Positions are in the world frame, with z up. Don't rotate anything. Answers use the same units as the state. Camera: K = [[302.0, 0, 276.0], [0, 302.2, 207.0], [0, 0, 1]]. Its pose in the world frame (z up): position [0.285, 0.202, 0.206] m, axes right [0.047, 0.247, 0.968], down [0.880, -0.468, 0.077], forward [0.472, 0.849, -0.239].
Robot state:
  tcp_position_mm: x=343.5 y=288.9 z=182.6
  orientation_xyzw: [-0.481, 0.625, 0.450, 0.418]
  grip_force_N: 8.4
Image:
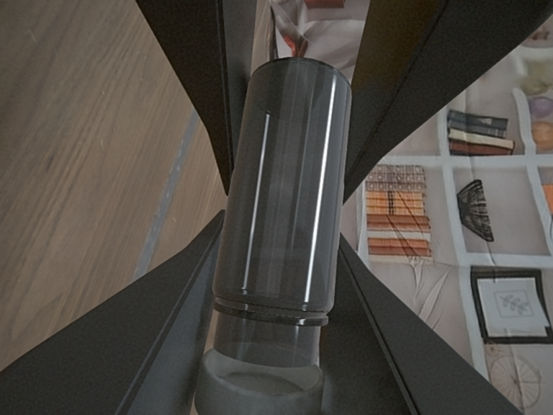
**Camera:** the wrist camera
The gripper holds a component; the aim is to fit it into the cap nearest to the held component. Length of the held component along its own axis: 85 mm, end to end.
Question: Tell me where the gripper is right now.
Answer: x=343.5 y=288.9 z=182.6

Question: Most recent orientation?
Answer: [-0.481, 0.625, 0.450, 0.418]
